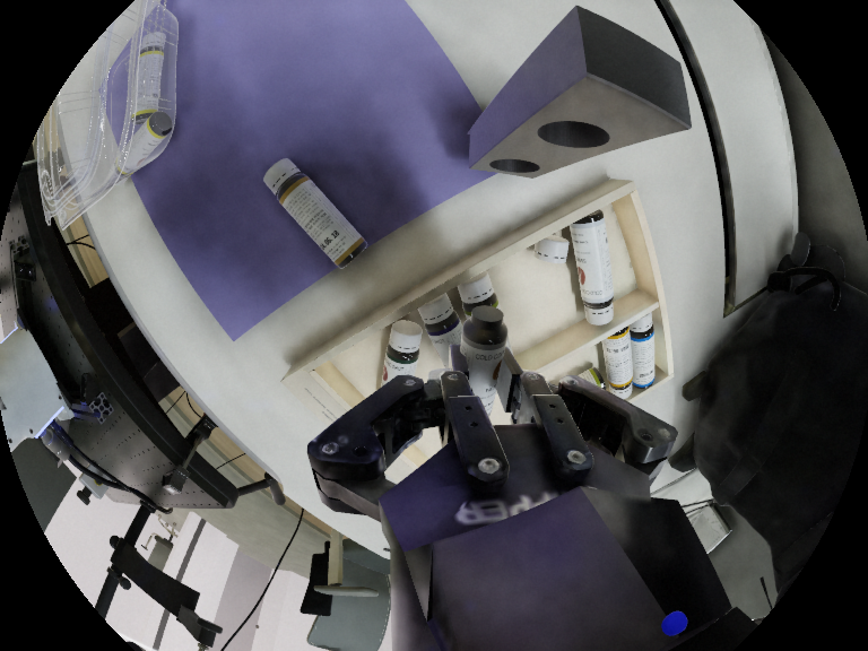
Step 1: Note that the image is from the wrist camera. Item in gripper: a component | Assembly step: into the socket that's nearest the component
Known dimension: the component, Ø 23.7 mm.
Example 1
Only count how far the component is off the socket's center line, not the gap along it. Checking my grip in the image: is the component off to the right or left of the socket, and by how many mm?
Left, 8.4 mm
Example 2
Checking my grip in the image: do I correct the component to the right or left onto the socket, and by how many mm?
Right, 8.4 mm
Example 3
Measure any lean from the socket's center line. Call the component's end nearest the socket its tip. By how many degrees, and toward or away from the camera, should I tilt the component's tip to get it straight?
16 degrees, away from the camera.
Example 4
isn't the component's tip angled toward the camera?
yes
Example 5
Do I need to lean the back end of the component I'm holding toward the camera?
Yes.
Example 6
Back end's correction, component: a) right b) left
a
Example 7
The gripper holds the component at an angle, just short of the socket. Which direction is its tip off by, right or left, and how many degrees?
Right, 3 degrees
